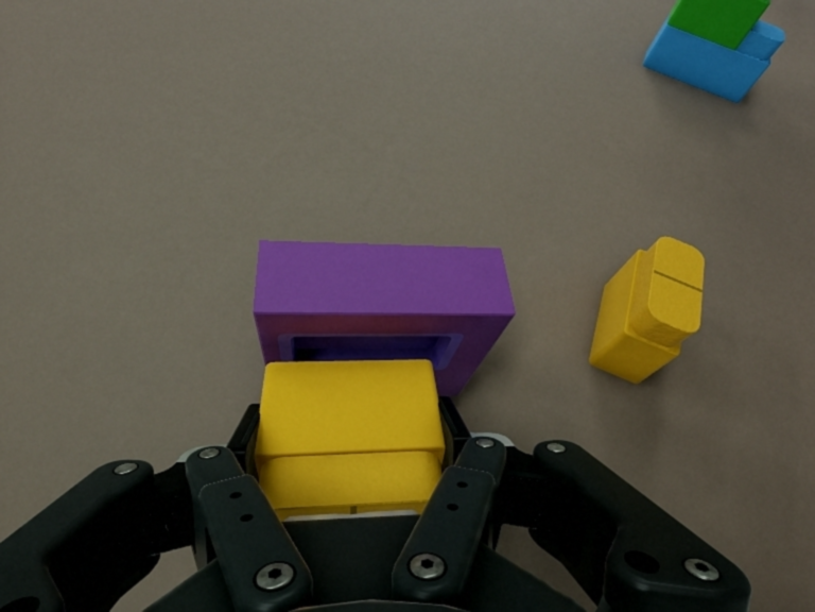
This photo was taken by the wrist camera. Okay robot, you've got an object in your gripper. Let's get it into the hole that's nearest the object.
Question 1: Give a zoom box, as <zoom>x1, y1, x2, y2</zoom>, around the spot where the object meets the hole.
<zoom>170, 192, 590, 612</zoom>
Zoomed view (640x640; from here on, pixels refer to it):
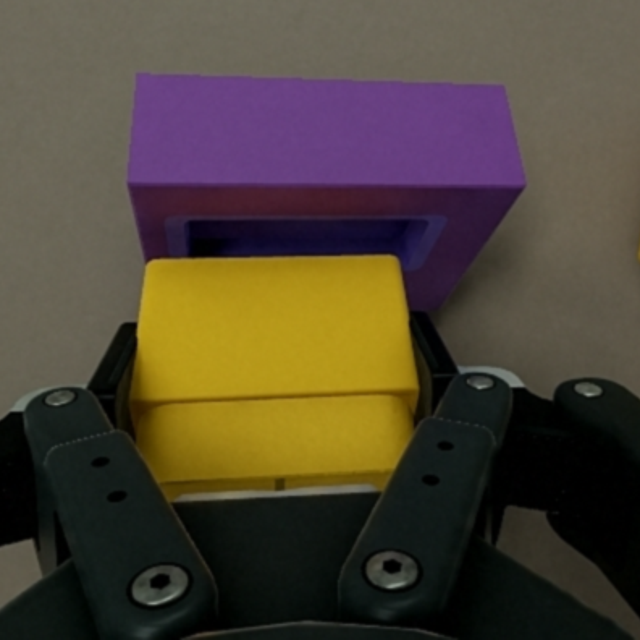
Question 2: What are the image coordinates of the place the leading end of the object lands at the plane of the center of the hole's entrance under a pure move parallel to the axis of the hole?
(273, 244)
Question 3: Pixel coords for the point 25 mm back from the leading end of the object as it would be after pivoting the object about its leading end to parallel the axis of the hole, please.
(277, 395)
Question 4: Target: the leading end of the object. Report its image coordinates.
(275, 296)
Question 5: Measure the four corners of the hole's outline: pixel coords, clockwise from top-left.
(183, 219), (431, 219), (406, 267), (188, 271)
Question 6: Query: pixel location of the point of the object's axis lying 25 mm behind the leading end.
(276, 380)
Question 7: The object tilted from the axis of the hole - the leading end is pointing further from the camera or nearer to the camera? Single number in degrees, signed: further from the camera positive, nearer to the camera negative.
19
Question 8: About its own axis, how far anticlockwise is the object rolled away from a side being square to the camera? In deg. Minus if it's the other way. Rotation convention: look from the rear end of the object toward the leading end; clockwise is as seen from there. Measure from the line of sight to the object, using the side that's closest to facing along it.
-1
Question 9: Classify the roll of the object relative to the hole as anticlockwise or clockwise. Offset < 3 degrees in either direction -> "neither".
neither
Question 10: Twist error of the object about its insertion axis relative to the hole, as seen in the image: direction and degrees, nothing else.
counterclockwise 2°
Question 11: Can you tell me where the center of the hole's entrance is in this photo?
(305, 246)
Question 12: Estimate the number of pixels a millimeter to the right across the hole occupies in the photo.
3.7
